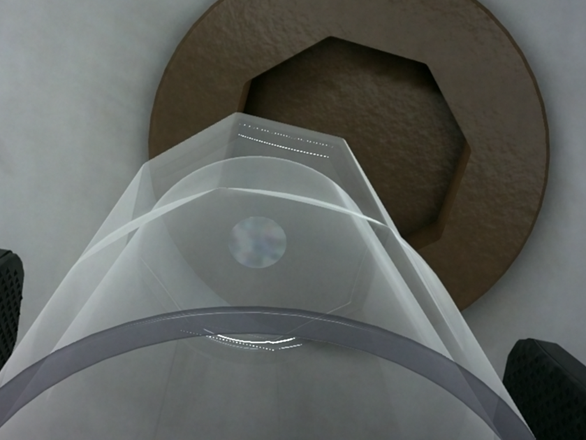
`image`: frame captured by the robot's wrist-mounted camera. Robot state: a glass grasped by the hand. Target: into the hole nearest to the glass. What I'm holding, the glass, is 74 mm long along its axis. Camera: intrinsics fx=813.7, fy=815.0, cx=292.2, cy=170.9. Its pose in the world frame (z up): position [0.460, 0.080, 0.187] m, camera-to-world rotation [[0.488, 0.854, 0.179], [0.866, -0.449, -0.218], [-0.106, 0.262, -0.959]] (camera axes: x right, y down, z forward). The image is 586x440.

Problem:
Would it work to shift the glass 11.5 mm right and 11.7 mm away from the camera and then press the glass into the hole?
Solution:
Not yet. That move goes the wrong way. Tilt the glass's rear end 9° left and 6° towards the camera, pivoting on its leading end. Shift the glass 11.5 mm right and 11.7 mm towards the camera. Then guide it straight in.
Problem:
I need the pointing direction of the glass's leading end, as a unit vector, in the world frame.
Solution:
[-0.18, -0.05, -0.98]
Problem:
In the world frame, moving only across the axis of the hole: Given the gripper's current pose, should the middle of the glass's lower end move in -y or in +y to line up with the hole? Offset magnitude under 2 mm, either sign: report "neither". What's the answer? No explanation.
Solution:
+y
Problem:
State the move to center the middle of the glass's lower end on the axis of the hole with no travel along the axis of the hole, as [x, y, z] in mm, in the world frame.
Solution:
[0.2, 16.4, 0.0]
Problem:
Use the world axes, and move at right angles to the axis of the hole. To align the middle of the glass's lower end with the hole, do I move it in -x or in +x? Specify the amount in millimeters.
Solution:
+x, 0.2 mm
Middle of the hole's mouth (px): [343, 162]
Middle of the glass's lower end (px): [257, 238]
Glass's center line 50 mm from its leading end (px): [252, 424]
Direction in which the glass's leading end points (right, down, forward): [-0.03, -0.39, 0.92]
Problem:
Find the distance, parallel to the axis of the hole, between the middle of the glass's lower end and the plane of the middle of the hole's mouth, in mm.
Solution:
Unclear when looking along the axis: about 18 to 36 mm. A side view would settle it.
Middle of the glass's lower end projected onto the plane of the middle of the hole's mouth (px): [276, 195]
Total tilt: 11°
